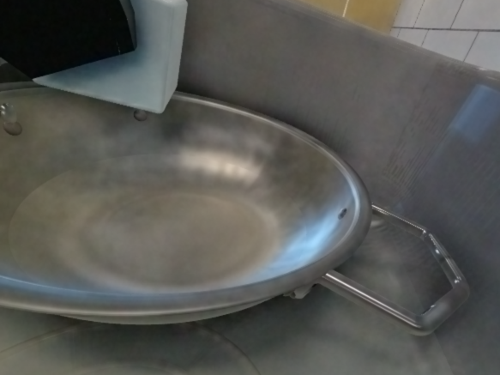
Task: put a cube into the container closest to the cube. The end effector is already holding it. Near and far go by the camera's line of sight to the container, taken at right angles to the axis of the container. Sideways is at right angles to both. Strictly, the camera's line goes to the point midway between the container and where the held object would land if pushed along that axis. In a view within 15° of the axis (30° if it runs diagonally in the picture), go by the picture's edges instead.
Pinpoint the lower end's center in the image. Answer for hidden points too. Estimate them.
[118, 86]
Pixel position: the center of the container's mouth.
[194, 148]
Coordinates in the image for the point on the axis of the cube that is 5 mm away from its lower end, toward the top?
[118, 66]
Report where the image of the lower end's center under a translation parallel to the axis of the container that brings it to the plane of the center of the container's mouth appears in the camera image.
[120, 117]
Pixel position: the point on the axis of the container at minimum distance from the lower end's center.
[196, 118]
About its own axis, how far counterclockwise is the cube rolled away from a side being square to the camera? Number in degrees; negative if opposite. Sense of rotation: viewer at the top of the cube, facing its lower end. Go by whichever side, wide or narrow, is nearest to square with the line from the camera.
-13
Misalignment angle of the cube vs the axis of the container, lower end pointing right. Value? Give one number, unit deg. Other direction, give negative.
-4
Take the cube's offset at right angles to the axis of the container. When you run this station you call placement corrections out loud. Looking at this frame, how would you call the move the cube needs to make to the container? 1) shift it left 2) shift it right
2
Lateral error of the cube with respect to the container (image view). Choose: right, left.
Left
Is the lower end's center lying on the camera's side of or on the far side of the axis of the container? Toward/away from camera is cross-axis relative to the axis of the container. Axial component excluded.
far side
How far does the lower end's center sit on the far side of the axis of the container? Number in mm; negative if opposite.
14
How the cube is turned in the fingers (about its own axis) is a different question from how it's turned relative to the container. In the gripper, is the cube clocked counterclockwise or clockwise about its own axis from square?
clockwise
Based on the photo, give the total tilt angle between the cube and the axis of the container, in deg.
4
